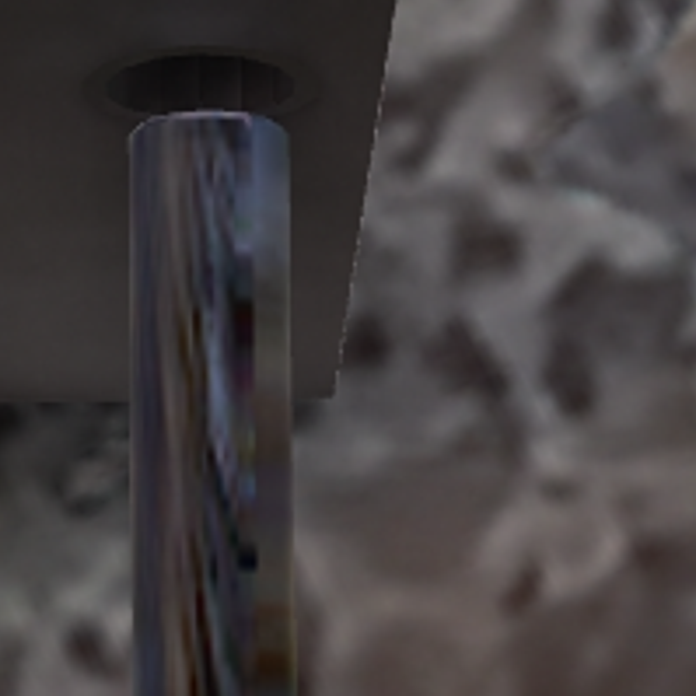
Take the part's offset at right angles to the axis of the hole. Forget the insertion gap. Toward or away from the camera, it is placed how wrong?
Too far away from the camera
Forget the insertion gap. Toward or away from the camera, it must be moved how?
Toward the camera
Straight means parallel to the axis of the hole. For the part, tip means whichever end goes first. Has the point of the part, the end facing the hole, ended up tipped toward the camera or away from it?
Toward the camera
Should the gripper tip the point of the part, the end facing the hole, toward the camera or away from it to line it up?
Away from it
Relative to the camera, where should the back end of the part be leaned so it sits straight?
Toward the camera
